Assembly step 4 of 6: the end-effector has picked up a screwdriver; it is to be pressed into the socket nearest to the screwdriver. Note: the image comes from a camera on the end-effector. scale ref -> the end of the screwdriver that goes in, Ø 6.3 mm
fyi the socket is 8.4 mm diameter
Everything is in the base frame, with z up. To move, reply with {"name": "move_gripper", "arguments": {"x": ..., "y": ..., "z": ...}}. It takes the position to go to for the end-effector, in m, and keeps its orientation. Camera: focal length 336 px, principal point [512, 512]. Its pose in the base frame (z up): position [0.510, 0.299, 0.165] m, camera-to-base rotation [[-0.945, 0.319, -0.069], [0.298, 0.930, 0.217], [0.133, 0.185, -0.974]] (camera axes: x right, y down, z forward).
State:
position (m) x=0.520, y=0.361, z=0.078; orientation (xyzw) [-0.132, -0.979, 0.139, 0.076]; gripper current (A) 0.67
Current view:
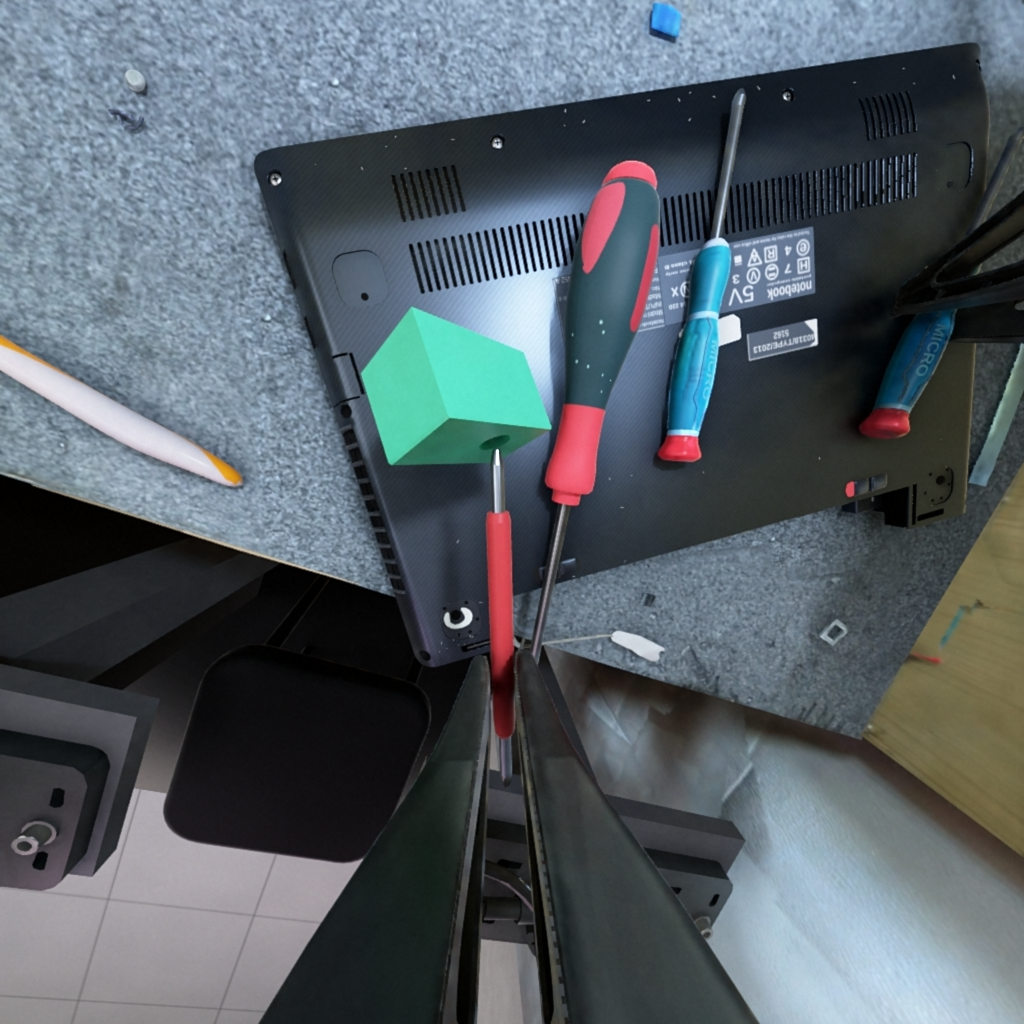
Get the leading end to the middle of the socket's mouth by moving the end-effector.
{"name": "move_gripper", "arguments": {"x": 0.520, "y": 0.359, "z": 0.081}}
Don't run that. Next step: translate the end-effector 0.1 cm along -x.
{"name": "move_gripper", "arguments": {"x": 0.519, "y": 0.361, "z": 0.078}}
